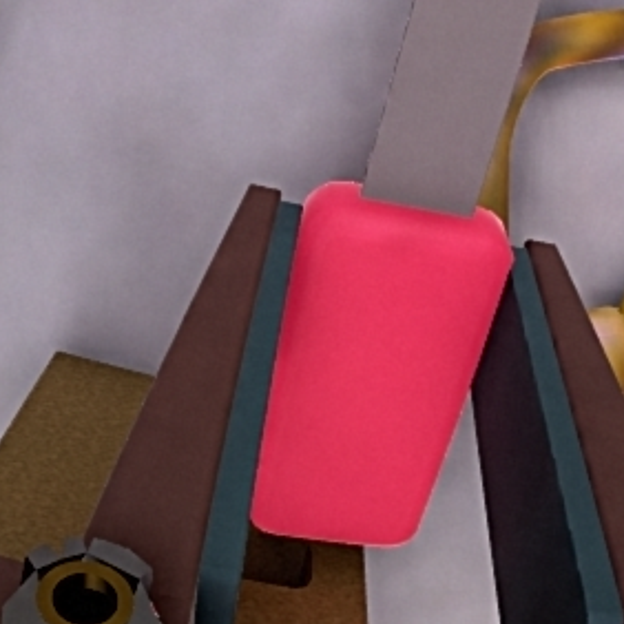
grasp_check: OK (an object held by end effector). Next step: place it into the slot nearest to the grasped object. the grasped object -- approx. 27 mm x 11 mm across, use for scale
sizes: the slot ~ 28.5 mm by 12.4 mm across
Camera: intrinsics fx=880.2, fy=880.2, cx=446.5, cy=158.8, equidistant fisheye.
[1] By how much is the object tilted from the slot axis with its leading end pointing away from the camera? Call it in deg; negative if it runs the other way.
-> 10
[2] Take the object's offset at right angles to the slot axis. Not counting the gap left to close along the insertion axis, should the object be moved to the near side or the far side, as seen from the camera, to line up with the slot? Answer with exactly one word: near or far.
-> near
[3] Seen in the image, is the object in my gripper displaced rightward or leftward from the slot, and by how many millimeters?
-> Rightward, 15 mm
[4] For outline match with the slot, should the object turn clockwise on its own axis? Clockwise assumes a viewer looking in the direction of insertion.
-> yes
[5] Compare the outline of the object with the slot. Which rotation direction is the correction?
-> Clockwise
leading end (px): (327, 521)
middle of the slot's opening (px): (224, 549)
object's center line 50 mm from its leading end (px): (400, 260)
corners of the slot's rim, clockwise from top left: (143, 506), (312, 542), (311, 591), (129, 553)
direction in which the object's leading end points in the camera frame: [-0.26, 0.89, 0.38]
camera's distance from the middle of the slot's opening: 14.5 cm
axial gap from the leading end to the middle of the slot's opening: 7 mm
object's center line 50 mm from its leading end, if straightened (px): (407, 234)
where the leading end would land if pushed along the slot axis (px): (318, 556)
